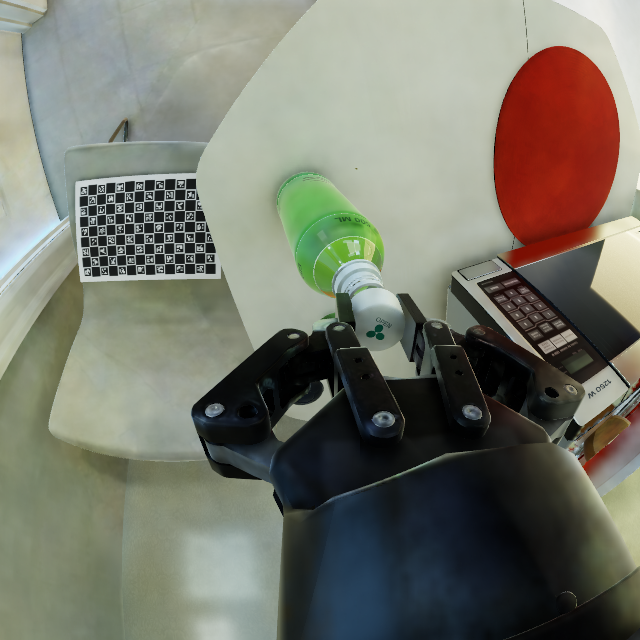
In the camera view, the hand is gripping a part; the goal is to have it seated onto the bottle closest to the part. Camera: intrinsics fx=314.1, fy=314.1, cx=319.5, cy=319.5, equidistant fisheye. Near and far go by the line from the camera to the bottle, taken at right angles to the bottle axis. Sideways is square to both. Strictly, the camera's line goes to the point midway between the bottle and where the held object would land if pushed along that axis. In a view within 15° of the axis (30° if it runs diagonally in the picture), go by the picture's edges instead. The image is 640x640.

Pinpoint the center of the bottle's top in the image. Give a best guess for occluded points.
[367, 300]

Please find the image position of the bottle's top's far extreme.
[374, 314]

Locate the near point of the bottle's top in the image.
[358, 286]

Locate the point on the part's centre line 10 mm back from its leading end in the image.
[375, 321]

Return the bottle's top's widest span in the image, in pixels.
42

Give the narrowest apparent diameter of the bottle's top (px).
32

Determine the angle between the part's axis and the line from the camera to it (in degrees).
33

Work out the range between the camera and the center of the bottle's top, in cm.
18.5 cm

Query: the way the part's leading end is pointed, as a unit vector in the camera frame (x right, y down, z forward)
[0.00, -0.55, 0.83]

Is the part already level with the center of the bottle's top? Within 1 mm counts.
No

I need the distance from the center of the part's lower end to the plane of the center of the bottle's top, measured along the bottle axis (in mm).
14

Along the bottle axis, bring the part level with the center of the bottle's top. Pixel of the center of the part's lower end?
[364, 296]

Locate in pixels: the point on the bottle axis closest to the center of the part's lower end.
[375, 315]

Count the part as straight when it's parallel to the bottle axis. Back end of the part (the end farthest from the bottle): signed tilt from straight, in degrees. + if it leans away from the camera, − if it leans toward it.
-11°

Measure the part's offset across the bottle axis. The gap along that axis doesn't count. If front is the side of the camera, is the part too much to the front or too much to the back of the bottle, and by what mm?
Too much to the front, 4 mm.

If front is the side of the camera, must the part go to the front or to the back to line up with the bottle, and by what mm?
To the back, 4 mm.
